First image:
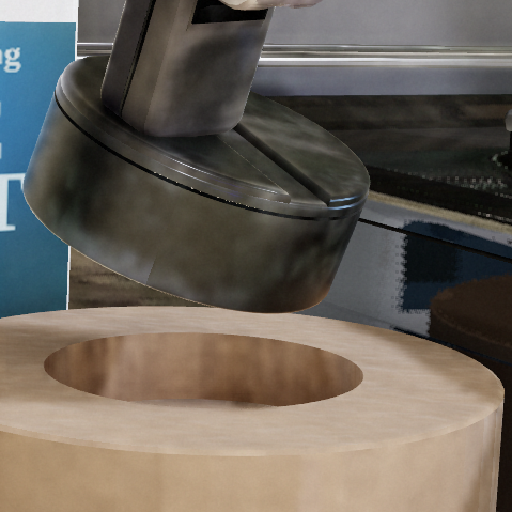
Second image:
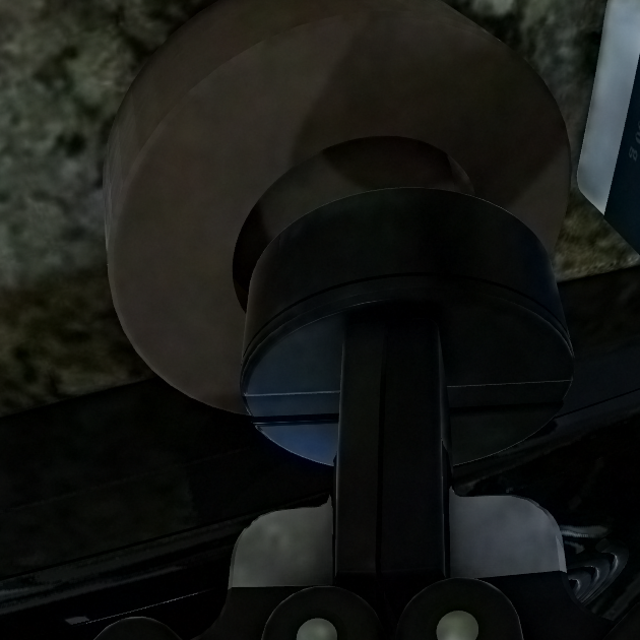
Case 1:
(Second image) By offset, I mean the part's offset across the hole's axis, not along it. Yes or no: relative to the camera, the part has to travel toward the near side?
No
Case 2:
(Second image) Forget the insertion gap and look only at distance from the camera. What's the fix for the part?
Move it away from the camera.
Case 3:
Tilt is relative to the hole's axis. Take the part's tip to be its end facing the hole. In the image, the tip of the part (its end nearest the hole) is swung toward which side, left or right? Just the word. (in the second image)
right
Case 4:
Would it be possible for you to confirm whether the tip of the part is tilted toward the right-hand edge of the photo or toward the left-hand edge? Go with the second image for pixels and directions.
It is tilted toward the right-hand edge.
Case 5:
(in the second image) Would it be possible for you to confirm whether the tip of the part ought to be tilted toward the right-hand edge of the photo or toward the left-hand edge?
It ought to be tilted toward the left-hand edge.
